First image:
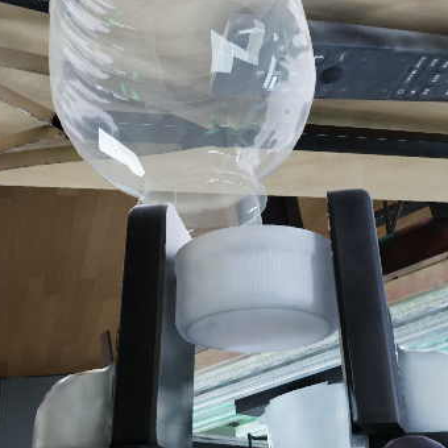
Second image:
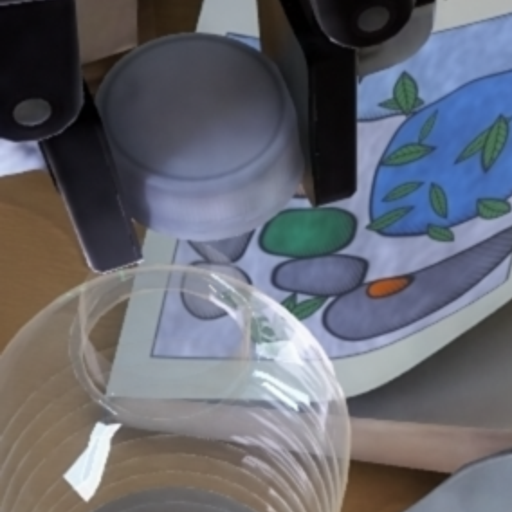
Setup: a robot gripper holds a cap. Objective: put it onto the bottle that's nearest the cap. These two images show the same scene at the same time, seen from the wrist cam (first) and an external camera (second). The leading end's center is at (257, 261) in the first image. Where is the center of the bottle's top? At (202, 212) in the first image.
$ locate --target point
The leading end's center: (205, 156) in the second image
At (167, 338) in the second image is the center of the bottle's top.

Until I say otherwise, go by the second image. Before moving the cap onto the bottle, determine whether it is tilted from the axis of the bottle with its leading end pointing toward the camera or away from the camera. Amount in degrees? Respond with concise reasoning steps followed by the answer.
If it were straight, the cap would be seen about 36° from end-on
It's seen about 34° from end-on
Its rear end leans 36 - 34 = 2° toward the camera, so its leading end points away from the camera
Final answer: Away, 2°
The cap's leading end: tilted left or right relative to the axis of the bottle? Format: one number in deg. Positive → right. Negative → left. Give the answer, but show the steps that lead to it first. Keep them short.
Leading end at (205, 156)
10 mm back along its center line: (197, 115)
If it were straight, that would be at (206, 112)
The difference has a component of 8.9 px left
At about 7.6 px/mm, that's 8.9 / 7.6 = 1.2 mm
Its rear end leans asin(1.2 / 10) = 7° that way, so its leading end points right
Final answer: 7
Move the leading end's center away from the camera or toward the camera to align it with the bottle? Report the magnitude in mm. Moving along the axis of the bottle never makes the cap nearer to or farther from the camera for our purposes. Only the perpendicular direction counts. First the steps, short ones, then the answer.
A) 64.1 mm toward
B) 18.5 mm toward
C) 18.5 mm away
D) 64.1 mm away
The second image: leading end at (205, 156), bottle at (167, 338)
The first image: leading end at (257, 261), bottle at (202, 212)
Let g be the gap along the axis, d the offset away from the second image's camera, and s the offset to the right in the second image
s ≈ 5.0 mm
In the second image it looks 26.0 mm out along the axis: 0.48 g + 0.88 d - 0.02 s = 26.0
In the first image it looks 9.4 mm out along the axis: 0.87 g - 0.48 d + 0.09 s = 9.4
Solving: g = 20.5 mm, d = 18.5 mm
Final answer: B
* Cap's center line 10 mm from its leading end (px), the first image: (259, 318)
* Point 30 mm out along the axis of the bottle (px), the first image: (220, 353)
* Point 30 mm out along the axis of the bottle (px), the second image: (165, 226)
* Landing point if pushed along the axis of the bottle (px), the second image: (202, 235)
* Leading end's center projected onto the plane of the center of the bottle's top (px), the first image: (240, 161)
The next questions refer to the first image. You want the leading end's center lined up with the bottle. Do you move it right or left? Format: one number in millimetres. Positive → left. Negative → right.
8.9
